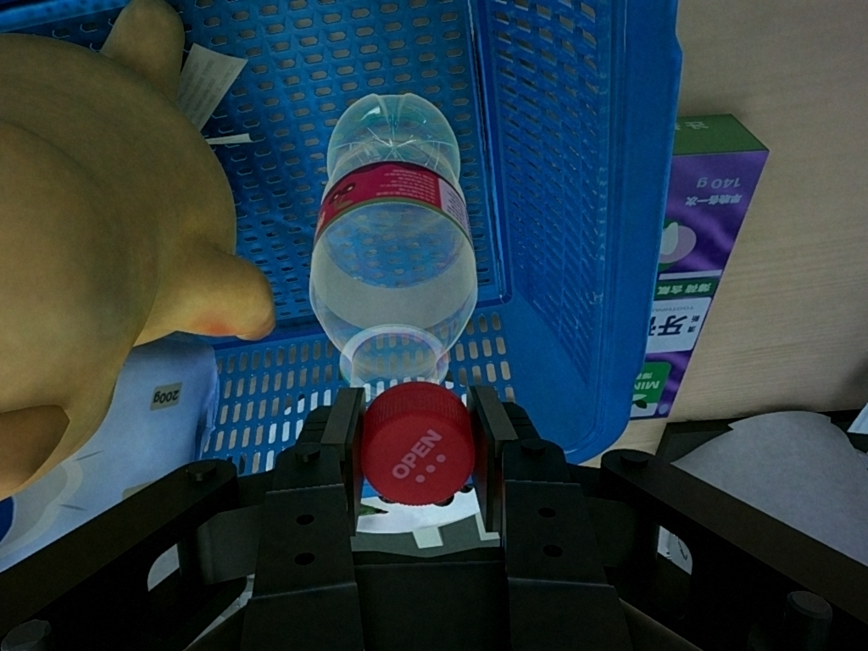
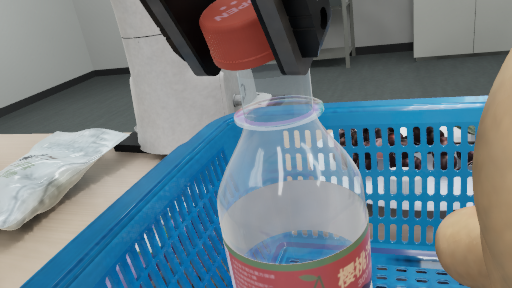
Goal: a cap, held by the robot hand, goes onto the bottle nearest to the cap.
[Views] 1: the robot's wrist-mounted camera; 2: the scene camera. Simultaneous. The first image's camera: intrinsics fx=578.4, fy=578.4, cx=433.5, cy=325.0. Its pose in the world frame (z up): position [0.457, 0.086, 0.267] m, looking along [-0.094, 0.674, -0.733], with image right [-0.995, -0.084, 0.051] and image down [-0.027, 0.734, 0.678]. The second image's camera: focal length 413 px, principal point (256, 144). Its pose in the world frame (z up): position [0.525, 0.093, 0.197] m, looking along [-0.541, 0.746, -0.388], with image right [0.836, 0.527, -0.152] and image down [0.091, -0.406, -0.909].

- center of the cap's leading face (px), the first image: (417, 428)
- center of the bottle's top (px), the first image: (394, 366)
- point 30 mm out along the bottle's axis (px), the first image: (394, 452)
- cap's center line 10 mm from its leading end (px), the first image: (417, 450)
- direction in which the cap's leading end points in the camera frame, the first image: [-0.05, -0.39, 0.92]
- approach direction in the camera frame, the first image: [-0.05, -0.68, 0.73]
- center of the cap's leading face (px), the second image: (253, 45)
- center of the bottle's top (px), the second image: (278, 109)
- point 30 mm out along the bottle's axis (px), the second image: (266, 22)
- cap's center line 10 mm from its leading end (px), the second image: (244, 19)
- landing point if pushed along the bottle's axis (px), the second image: (263, 109)
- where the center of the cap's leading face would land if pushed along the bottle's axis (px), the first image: (414, 366)
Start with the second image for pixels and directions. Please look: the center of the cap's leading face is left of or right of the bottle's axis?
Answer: left
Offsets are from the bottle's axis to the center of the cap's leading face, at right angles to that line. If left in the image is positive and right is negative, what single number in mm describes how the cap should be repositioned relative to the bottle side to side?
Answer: -5.3 mm
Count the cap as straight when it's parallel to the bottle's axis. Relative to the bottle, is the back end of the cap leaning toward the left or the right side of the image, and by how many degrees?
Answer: Toward the left side, 9 degrees
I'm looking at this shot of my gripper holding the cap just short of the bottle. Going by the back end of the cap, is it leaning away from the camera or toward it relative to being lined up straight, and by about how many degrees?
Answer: Toward the camera, 18°
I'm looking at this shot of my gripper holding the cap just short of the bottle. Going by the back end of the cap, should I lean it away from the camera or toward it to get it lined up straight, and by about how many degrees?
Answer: Away from the camera, 18°
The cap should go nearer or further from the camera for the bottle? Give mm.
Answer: Nearer, 2.9 mm.
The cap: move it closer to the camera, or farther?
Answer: Closer
